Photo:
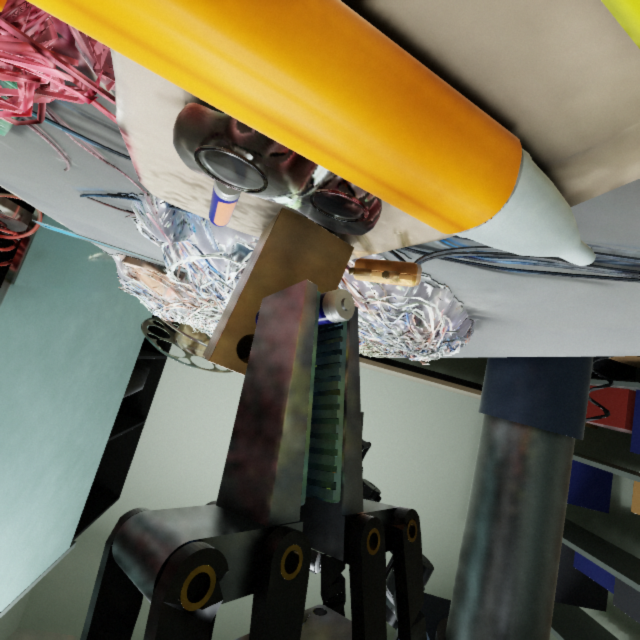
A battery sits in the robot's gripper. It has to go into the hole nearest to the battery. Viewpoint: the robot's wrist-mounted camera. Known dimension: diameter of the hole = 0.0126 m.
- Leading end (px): (265, 320)
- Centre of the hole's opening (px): (251, 349)
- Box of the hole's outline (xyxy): [236, 334, 266, 363]
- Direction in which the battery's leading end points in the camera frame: [-0.70, 0.12, 0.71]
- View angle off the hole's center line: 12°
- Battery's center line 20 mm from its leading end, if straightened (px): (278, 318)
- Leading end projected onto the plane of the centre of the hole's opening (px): (261, 321)

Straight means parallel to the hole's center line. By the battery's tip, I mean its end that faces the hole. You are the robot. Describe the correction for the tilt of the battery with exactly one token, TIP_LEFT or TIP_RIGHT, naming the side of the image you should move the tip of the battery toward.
TIP_RIGHT

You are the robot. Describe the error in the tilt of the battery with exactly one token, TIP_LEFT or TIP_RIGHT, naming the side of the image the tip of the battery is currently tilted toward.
TIP_LEFT

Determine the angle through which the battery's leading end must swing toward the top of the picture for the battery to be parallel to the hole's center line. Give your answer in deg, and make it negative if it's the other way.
5

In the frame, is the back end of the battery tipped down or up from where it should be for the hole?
up

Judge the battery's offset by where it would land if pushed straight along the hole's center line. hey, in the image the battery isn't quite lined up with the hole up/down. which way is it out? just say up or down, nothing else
up
